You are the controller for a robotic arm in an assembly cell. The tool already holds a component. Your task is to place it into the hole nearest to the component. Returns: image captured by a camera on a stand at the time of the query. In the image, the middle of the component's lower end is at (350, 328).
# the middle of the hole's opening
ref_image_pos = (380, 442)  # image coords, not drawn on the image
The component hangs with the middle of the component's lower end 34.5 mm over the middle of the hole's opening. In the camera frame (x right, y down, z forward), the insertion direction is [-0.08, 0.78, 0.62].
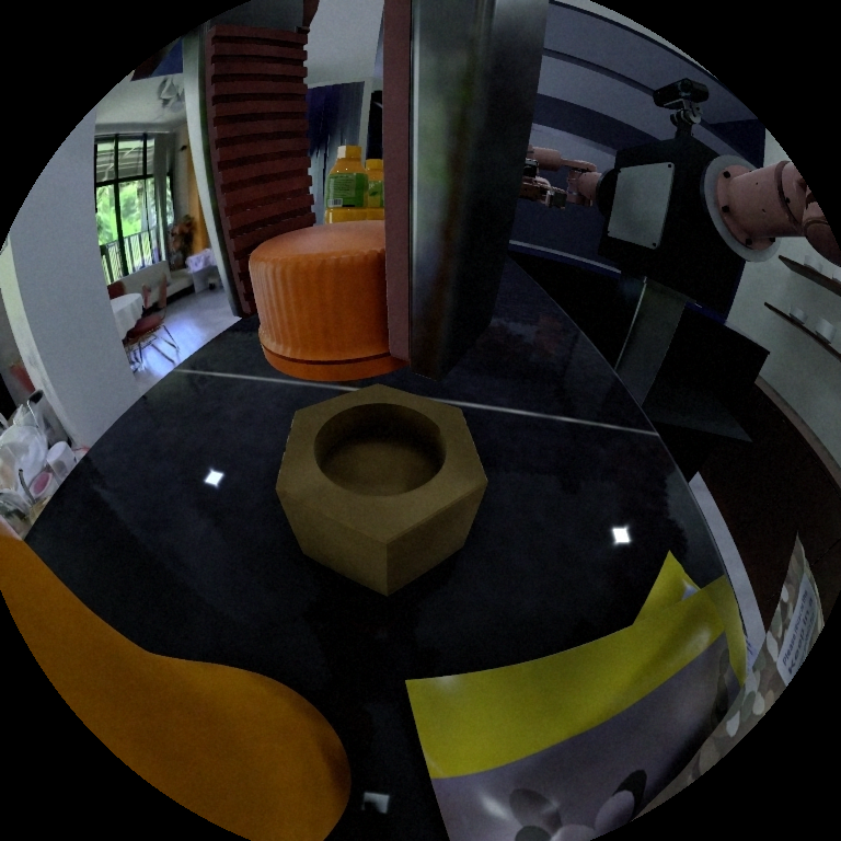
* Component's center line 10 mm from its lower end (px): (345, 275)
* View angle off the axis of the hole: 47°
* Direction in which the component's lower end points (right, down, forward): [-0.03, 0.72, 0.70]
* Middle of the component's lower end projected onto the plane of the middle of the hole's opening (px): (357, 462)
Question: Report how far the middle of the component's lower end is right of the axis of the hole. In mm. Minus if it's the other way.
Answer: -6.0
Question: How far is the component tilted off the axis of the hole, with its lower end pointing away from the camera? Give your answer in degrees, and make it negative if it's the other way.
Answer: 5
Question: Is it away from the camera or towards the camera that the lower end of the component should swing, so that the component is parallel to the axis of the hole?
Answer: Towards
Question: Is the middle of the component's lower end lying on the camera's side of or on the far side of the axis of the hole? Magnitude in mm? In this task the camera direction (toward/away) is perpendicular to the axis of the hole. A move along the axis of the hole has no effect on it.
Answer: 6.8 mm to the camera's side
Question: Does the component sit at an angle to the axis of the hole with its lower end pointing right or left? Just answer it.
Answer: Right
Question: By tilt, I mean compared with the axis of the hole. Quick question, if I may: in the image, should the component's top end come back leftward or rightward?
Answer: It should come back 4° rightward.
